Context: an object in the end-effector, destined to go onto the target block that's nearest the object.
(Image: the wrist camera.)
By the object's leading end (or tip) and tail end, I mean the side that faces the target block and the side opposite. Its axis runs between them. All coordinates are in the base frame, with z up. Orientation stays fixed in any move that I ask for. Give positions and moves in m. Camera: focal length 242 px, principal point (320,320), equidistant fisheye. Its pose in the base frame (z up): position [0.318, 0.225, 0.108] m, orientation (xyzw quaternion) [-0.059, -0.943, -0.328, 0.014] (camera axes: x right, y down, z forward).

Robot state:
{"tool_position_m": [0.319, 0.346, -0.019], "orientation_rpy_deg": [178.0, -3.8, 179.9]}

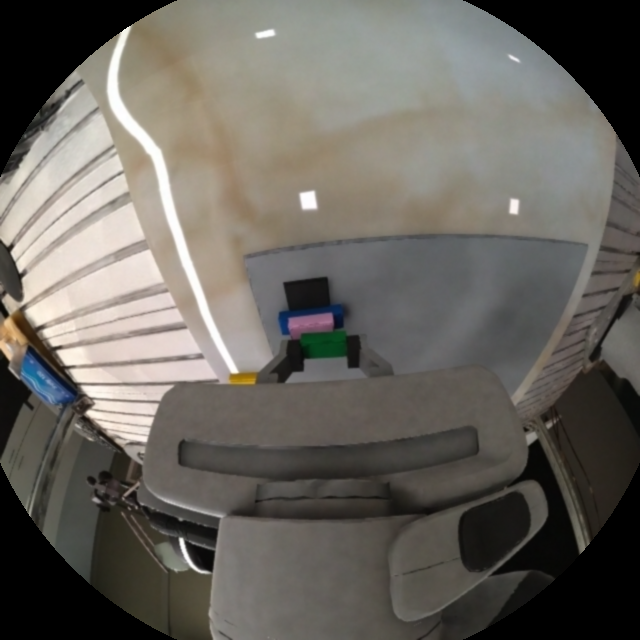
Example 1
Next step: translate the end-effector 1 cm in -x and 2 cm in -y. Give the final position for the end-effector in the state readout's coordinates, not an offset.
[0.309, 0.326, -0.019]
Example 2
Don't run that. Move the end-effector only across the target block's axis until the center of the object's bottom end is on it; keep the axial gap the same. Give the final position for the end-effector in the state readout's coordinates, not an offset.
[0.327, 0.340, -0.019]
